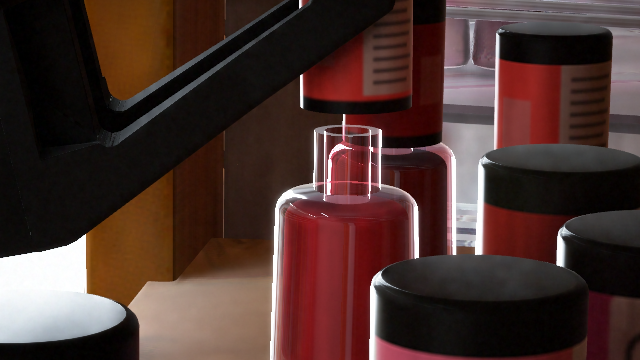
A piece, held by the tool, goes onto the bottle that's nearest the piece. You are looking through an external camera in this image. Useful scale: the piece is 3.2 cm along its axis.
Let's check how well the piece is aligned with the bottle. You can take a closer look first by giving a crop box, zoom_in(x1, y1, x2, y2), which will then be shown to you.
zoom_in(310, 0, 470, 160)
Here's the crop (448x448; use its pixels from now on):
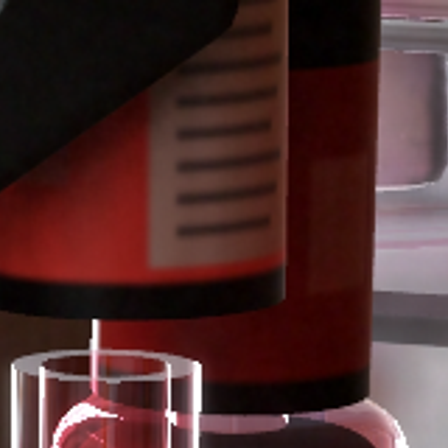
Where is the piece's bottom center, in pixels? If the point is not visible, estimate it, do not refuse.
[129, 296]
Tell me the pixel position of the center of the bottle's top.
[106, 365]
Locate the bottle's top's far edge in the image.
[106, 349]
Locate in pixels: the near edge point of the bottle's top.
[105, 382]
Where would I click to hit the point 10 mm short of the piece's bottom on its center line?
[129, 153]
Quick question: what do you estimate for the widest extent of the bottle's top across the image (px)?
191
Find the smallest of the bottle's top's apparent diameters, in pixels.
33
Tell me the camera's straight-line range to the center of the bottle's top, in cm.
42.4 cm
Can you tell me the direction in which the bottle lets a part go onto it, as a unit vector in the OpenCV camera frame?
[-0.01, 0.98, 0.20]
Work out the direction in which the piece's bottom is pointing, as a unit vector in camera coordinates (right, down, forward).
[0.01, 0.98, 0.19]
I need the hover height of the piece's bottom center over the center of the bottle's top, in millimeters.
4.3
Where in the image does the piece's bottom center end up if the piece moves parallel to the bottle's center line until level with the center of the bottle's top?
[128, 357]
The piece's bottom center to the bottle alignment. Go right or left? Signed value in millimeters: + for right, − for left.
-1.6
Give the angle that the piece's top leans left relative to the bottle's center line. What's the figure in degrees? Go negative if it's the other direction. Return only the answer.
1
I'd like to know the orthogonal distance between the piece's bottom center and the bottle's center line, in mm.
3.7
